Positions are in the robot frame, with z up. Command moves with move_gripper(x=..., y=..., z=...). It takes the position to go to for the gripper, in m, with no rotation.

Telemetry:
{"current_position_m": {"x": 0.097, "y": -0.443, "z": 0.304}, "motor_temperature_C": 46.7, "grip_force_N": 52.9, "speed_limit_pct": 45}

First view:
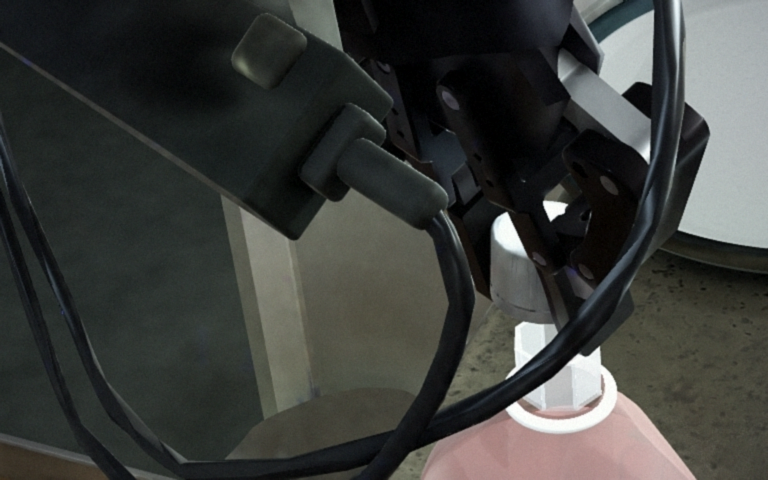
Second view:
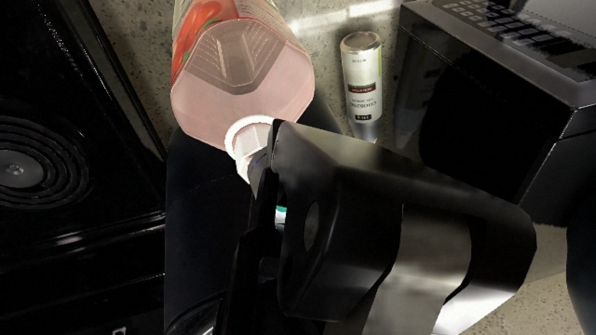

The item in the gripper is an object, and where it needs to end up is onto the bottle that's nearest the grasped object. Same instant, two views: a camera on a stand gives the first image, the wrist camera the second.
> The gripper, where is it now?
{"x": 0.097, "y": -0.443, "z": 0.304}
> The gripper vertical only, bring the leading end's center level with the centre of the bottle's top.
move_gripper(x=0.097, y=-0.443, z=0.295)
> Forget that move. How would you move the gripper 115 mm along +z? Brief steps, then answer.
Now at {"x": 0.097, "y": -0.443, "z": 0.304}
Move by {"x": 0.000, "y": 0.000, "z": 0.115}
x: 0.097 + 0.000 = 0.097
y: -0.443 + 0.000 = -0.443
z: 0.304 + 0.115 = 0.419
Final answer: move_gripper(x=0.097, y=-0.443, z=0.419)
